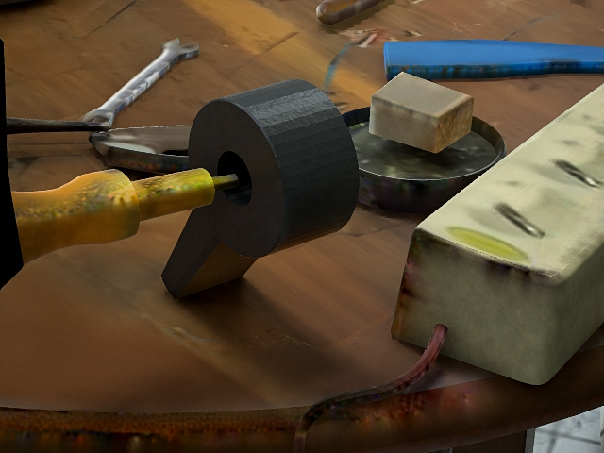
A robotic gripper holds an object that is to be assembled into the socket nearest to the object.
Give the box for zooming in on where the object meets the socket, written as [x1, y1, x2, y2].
[150, 110, 320, 280]
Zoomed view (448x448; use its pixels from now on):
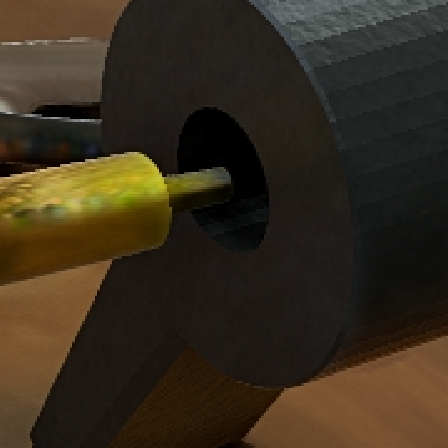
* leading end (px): [223, 184]
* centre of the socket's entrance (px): [222, 182]
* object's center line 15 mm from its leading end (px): [113, 207]
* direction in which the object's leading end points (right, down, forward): [0.79, -0.19, 0.58]
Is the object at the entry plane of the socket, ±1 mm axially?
yes
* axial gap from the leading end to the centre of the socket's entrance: 0.3 mm
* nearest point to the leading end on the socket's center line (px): [220, 183]
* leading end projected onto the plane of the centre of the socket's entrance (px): [225, 183]
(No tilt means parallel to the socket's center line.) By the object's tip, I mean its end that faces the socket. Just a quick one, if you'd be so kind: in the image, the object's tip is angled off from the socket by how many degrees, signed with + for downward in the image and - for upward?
+4.0°
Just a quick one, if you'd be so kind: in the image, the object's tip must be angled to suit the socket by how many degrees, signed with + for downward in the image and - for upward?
-4.0°
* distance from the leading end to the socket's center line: 0.5 mm
